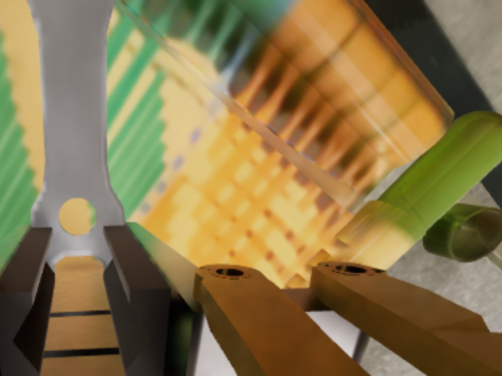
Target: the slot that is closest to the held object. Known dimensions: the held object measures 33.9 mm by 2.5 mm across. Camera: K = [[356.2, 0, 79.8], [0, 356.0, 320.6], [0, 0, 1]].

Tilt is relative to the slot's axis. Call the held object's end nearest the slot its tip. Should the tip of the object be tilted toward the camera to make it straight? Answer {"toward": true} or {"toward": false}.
{"toward": true}

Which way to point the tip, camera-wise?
Toward the camera.
